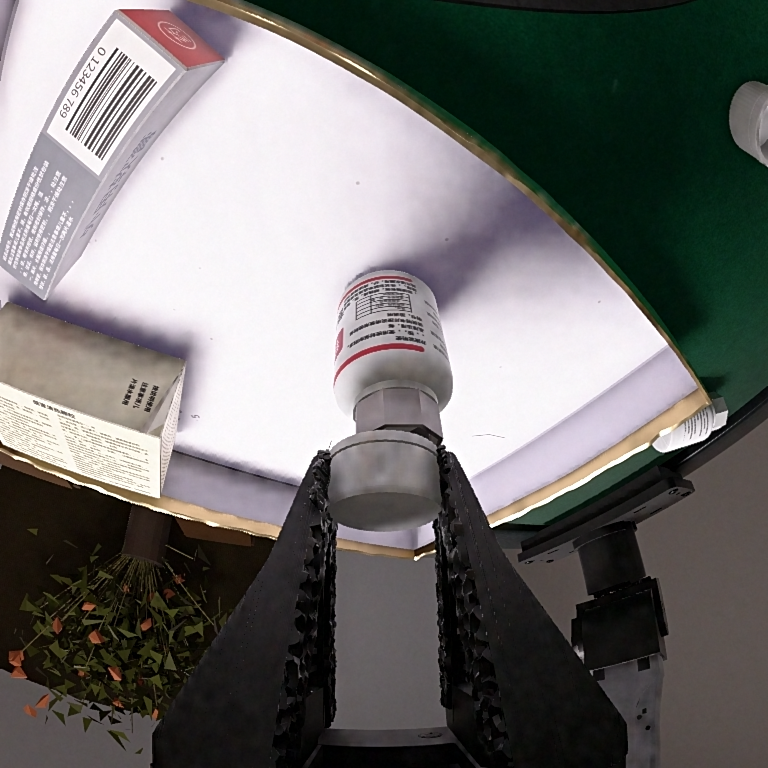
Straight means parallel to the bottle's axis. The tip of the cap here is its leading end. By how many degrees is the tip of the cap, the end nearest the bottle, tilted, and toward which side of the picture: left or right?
2° to the right

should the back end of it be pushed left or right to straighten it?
right

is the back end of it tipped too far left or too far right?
left

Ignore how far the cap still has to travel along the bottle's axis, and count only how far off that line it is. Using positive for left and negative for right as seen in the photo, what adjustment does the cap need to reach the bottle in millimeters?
-4.1 mm

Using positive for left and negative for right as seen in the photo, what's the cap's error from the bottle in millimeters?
+4.1 mm
